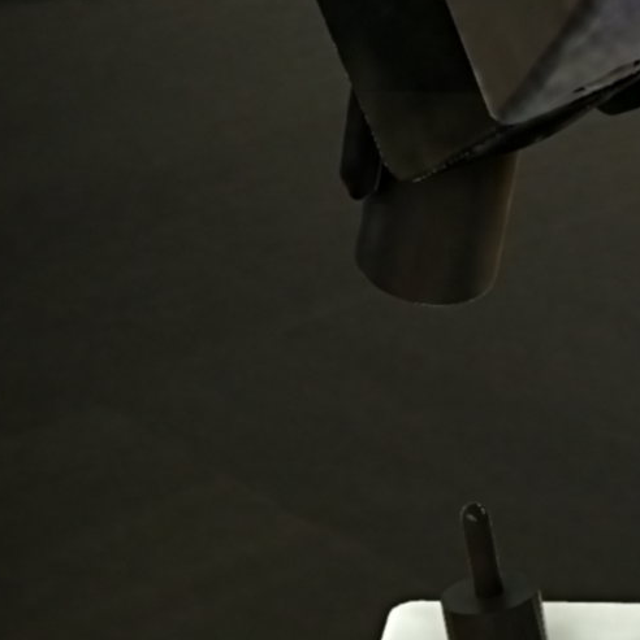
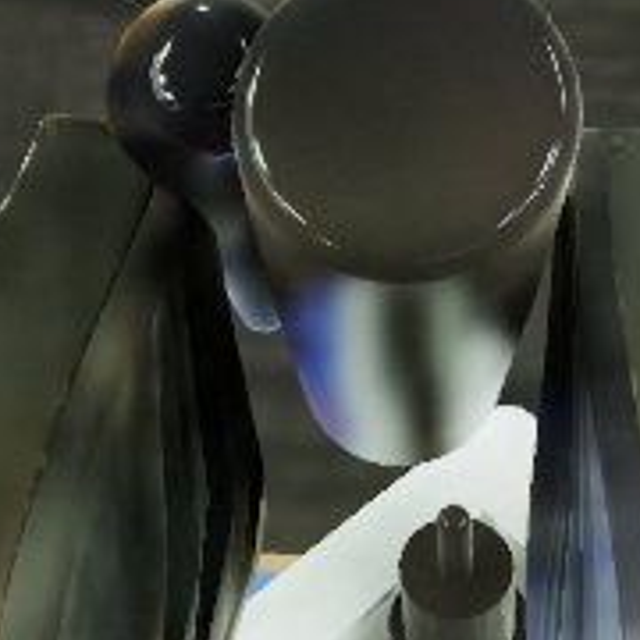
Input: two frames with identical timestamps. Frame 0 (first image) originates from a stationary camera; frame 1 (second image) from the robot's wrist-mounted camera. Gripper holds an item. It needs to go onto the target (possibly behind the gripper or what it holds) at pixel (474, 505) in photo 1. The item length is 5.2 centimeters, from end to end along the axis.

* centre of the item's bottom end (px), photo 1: [425, 265]
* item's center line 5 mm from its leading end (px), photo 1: [433, 218]
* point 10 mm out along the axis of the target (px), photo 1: [473, 407]
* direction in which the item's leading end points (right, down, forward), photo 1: [-0.21, 0.76, 0.61]
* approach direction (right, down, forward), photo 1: [-0.03, 0.87, 0.50]
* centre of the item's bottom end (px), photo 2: [401, 367]
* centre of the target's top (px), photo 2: [454, 516]
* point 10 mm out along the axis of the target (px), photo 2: [457, 471]
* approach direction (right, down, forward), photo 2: [0.05, 0.36, 0.93]
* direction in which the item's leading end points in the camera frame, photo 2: [0.04, 0.13, 0.99]
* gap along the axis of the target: 24.5 mm
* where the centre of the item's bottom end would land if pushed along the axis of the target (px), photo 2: [403, 493]
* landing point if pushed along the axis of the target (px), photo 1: [430, 513]
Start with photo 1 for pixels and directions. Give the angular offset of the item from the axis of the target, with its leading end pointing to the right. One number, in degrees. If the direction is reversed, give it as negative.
-9.3
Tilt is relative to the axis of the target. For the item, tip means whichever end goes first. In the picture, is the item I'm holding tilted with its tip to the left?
Yes
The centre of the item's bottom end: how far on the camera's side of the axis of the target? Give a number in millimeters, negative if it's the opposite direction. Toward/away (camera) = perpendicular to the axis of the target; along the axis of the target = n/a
1.3
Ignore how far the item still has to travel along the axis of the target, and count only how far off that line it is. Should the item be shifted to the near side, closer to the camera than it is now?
No
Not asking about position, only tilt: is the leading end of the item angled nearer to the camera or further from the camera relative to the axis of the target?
further
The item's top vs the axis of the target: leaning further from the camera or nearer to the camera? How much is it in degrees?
9.5° nearer
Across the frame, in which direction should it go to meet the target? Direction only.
right
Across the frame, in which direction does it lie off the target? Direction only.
left
